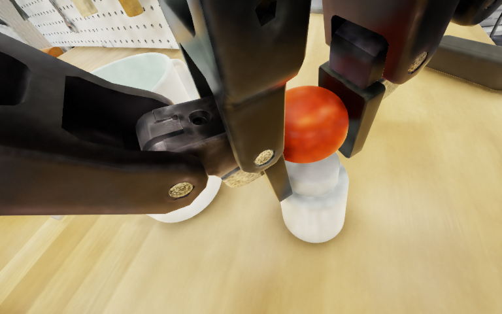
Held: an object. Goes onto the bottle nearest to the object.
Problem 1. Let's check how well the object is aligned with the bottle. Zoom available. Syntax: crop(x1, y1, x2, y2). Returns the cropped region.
crop(240, 70, 370, 200)
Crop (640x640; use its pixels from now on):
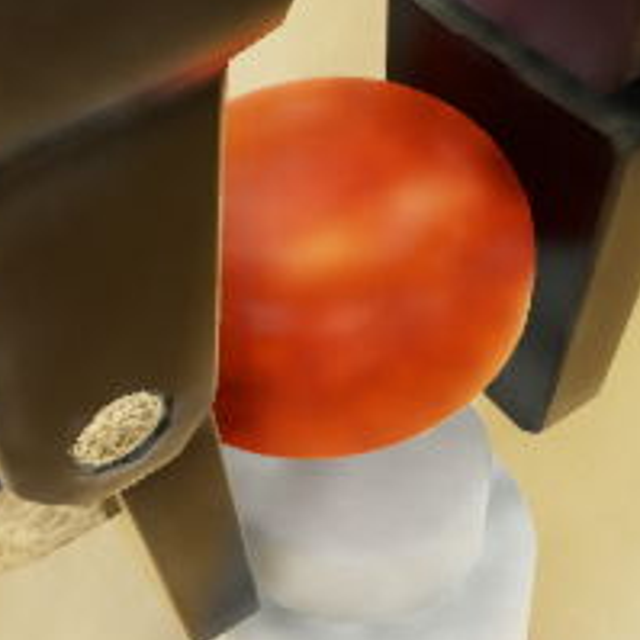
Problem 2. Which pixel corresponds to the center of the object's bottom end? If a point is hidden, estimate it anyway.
(312, 288)
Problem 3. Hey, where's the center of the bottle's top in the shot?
(347, 446)
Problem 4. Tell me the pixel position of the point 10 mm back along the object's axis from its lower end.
(306, 198)
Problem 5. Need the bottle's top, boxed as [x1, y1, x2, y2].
[213, 348, 493, 562]
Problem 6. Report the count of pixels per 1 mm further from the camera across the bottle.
9.6
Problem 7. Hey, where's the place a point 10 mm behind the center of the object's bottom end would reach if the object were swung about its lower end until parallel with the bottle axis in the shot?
(305, 181)
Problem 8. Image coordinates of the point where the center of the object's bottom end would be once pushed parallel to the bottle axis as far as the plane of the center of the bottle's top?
(319, 404)
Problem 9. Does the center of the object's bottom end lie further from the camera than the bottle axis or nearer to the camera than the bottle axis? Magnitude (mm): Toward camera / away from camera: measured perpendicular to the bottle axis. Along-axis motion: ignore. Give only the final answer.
further, 4.7 mm
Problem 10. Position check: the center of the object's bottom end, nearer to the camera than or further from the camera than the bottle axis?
further
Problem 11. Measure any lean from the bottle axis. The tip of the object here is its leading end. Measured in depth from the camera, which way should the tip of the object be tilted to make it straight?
Toward the camera
